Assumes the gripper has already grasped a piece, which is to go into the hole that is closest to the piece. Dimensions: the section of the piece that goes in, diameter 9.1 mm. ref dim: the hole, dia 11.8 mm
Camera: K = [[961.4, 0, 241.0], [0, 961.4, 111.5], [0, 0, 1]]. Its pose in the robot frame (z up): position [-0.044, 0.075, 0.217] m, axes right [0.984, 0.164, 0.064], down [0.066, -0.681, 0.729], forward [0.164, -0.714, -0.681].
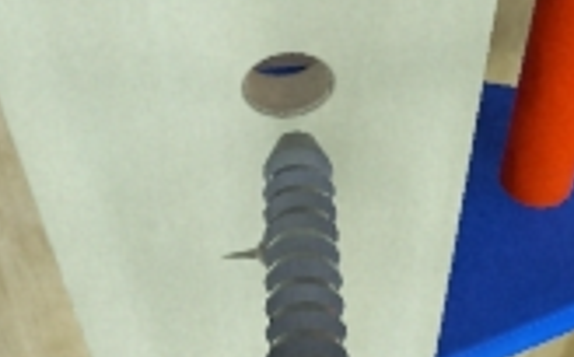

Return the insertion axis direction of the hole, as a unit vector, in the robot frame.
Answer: [0.00, 0.00, -1.00]
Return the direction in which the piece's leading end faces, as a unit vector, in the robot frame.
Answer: [0.07, -0.03, -1.00]
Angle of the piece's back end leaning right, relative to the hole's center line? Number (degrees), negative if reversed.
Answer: -4
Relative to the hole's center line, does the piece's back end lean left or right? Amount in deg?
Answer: Left, 4 degrees
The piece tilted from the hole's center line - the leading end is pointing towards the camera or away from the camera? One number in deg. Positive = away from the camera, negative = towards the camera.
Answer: 3
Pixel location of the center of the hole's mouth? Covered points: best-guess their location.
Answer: [288, 86]
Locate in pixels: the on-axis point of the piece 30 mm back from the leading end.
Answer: [306, 342]
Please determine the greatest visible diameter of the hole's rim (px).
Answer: 87 px
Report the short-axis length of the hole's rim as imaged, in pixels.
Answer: 60 px
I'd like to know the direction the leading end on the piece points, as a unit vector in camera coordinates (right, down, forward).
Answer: [0.00, -0.70, 0.71]
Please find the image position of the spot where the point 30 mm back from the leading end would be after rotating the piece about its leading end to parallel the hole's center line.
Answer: [324, 347]
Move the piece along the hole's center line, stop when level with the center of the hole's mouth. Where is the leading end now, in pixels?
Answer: [288, 85]
